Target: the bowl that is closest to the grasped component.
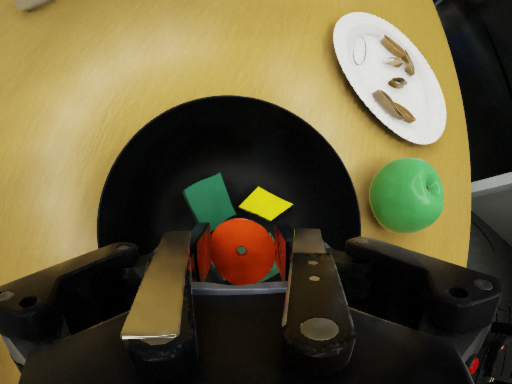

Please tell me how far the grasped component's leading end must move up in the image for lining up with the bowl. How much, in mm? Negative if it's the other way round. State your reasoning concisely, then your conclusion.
Leading end at (242, 251), bowl at (242, 225)
Gap along the axis ≈ 7.6 mm
Pushed straight in, it lands at (240, 250)
Its miss has a component of 24.8 px down in the image
Scale that way ≈ 1.73 px/mm
Offset = 24.8 / 1.73 = 14.3 mm
Final answer: 14.3
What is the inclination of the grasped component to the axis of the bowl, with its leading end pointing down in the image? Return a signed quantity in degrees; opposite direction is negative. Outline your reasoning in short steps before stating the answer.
Leading end at (242, 251)
10 mm back along its center line: (242, 257)
If it were straight, that would be at (247, 252)
The difference has a component of 5.0 px down in the image
At about 1.95 px/mm, that's 5.0 / 1.95 = 2.6 mm
Its back end leans asin(2.6 / 10) = 15° that way, so its leading end points up in the image
Final answer: -15
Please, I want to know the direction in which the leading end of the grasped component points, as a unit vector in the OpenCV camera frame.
[-0.03, -0.08, 1.00]
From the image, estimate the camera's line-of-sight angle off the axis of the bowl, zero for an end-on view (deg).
13
